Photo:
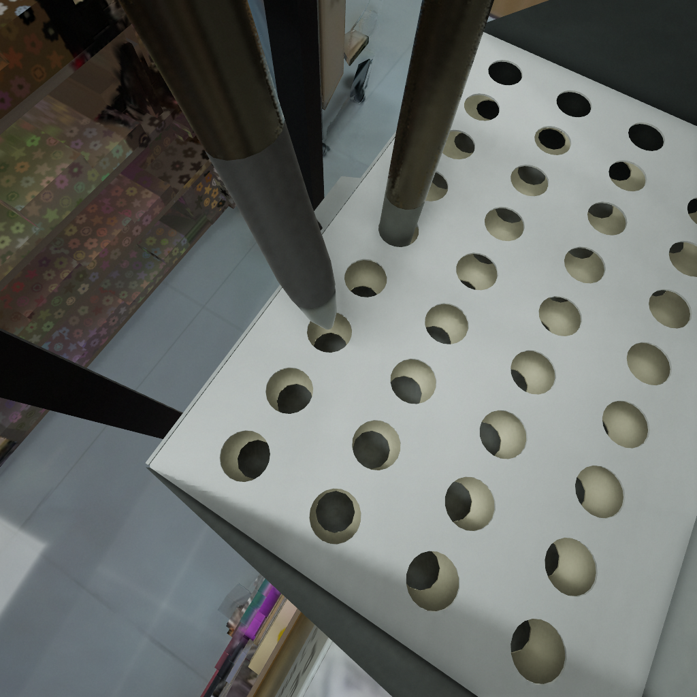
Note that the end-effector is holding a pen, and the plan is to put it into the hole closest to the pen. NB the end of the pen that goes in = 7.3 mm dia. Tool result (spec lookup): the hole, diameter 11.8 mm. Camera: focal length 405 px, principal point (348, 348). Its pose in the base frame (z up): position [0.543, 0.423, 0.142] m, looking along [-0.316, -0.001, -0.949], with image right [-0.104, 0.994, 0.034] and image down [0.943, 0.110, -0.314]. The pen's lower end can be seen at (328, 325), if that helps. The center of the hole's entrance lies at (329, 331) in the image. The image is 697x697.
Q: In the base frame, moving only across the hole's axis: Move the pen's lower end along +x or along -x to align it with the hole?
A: -x
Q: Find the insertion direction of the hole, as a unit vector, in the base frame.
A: [0.00, 0.00, -1.00]
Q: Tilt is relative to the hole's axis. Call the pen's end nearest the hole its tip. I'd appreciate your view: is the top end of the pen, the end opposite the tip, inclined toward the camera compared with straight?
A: No
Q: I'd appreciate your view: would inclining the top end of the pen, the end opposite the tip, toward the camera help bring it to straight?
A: Yes
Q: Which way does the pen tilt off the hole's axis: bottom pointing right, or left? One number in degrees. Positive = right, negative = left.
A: +11
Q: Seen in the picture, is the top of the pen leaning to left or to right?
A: left
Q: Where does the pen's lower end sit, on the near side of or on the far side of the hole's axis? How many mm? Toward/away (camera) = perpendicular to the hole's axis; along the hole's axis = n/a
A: near side, 2.9 mm
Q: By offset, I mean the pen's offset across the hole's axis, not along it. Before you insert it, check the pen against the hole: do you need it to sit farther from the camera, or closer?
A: Farther
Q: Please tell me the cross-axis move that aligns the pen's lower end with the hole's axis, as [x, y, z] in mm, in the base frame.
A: [-2.9, -0.2, 0.0]
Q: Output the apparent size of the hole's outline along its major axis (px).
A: 45 px
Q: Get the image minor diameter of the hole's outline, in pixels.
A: 42 px
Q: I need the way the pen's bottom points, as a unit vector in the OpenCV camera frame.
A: [0.17, 0.44, 0.88]
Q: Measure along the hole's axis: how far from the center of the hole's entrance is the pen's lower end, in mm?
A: 11.7 mm
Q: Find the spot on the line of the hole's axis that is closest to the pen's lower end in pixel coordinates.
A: (328, 313)
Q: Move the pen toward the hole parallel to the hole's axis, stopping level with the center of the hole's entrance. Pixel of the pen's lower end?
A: (328, 341)
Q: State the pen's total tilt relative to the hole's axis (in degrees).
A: 14°
